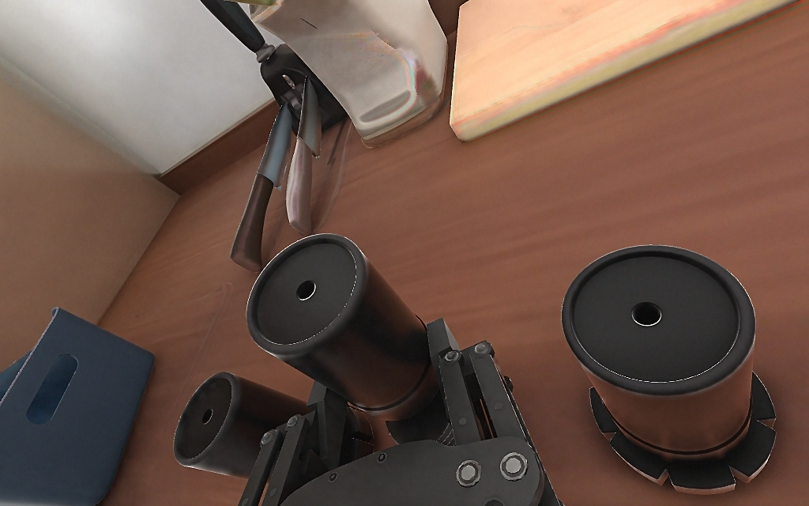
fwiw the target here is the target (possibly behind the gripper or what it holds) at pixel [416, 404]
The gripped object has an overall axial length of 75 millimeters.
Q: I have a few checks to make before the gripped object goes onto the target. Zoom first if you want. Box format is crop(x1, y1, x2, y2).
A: crop(150, 126, 530, 506)
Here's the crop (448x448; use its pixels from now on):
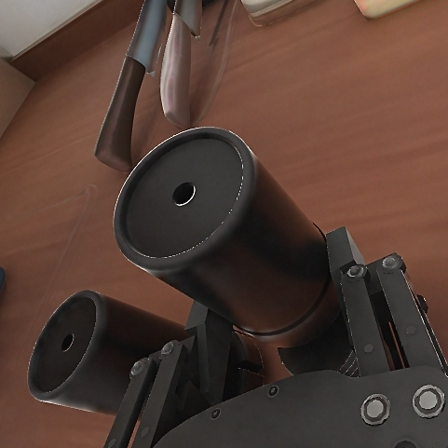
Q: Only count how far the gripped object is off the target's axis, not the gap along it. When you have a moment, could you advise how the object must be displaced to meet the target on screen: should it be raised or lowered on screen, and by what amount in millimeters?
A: Lowered, 8.6 mm
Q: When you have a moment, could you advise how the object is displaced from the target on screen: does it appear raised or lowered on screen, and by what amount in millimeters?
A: Raised, 8.6 mm
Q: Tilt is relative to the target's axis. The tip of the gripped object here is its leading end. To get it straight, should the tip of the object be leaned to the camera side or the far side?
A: Lean it 12° to the camera side.
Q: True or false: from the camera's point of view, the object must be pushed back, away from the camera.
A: False
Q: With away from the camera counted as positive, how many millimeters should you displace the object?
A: -9.9 mm
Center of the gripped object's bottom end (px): [291, 286]
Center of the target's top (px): [314, 327]
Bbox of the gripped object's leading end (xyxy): [240, 232, 347, 347]
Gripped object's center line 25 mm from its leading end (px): [263, 262]
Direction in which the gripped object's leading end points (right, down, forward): [0.36, 0.55, 0.75]
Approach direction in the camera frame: [0.54, 0.54, 0.64]
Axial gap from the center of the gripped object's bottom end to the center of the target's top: 10.7 mm
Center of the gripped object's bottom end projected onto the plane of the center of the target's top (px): [306, 295]
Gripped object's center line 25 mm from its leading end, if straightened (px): [250, 261]
